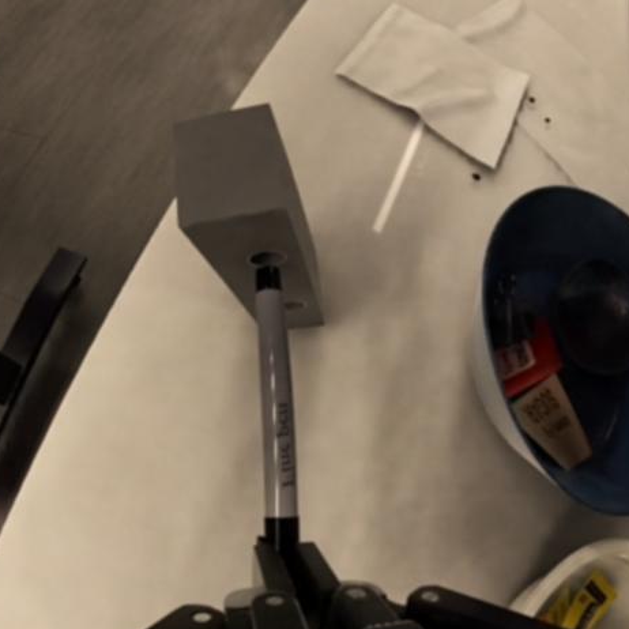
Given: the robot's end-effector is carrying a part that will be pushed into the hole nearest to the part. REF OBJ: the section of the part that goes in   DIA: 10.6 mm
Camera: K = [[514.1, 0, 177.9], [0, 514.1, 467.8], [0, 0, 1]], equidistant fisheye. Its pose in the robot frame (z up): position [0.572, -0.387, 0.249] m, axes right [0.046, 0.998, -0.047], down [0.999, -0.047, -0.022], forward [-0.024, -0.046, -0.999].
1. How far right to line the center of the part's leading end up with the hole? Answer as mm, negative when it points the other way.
0.3

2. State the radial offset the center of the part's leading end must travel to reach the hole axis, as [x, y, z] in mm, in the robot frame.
[0.0, -0.1, 2.3]

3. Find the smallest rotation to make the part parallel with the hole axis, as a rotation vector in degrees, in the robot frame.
[0, 0, 1]

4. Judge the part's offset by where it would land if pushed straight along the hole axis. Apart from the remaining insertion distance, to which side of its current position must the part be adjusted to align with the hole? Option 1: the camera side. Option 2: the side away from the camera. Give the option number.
1

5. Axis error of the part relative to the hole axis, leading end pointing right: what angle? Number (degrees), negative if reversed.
1

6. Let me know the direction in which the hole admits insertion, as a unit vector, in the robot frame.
[-1.00, 0.00, 0.00]

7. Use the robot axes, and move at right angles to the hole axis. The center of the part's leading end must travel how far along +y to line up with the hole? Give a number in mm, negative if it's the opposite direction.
-0.1

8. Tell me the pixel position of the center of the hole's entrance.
[267, 258]

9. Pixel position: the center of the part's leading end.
[267, 269]

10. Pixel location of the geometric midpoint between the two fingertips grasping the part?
[283, 571]

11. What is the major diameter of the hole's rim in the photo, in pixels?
36

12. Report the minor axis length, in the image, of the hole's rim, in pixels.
14

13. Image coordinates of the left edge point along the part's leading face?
[255, 270]

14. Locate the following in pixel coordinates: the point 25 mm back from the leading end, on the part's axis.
[272, 336]

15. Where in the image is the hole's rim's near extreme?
[266, 251]

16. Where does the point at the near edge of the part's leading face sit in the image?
[267, 264]

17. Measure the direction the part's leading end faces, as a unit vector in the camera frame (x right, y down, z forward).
[-0.03, -1.00, 0.03]

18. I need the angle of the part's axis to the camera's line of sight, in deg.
67

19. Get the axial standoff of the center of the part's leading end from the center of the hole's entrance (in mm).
3.2

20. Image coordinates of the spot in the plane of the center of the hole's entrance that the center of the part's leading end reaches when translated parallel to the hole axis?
[266, 261]

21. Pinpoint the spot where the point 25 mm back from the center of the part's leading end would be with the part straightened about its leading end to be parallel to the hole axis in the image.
[273, 336]
